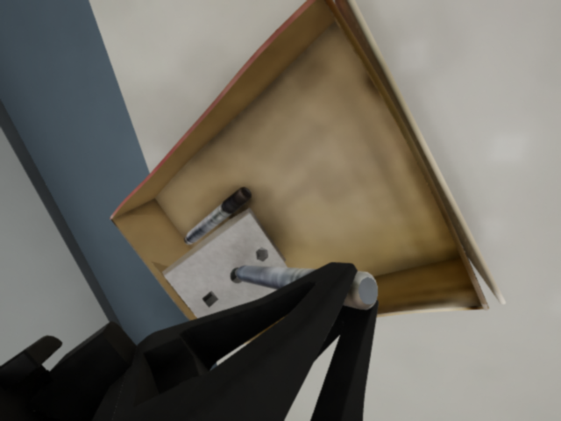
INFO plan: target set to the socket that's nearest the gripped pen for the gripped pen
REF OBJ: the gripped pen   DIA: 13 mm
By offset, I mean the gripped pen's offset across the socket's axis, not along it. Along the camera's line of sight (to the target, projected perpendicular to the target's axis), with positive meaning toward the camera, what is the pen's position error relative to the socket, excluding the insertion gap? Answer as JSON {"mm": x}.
{"mm": 2.6}

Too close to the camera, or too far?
Too close.

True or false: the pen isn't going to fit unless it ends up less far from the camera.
False

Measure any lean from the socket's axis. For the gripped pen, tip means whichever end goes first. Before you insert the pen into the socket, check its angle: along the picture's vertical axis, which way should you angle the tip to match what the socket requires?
Up

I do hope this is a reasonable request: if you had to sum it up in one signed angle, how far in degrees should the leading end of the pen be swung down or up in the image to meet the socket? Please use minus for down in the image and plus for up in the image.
+2°

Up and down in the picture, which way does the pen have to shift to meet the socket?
Down

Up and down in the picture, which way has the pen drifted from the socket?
Up

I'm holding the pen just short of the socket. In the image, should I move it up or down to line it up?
down
